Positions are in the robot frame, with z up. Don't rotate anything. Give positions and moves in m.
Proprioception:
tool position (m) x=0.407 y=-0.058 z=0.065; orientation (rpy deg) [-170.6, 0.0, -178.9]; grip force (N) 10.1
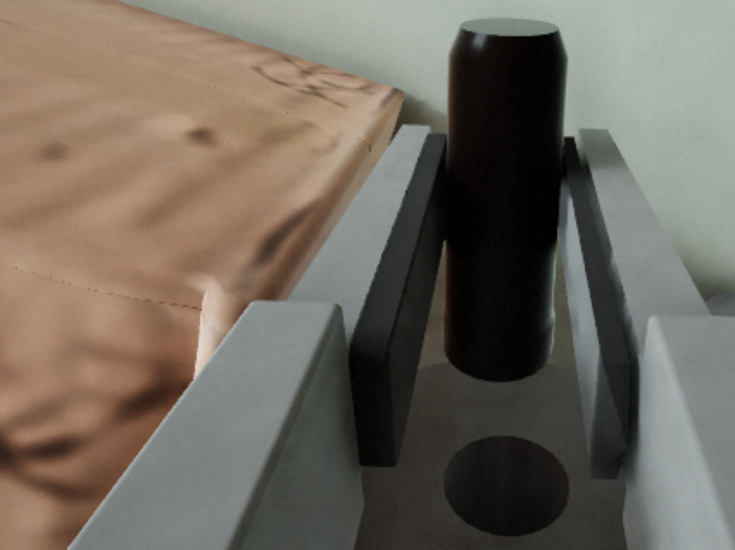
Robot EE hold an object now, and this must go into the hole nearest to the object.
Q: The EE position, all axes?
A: x=0.407 y=-0.058 z=0.065
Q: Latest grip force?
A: 10.1 N
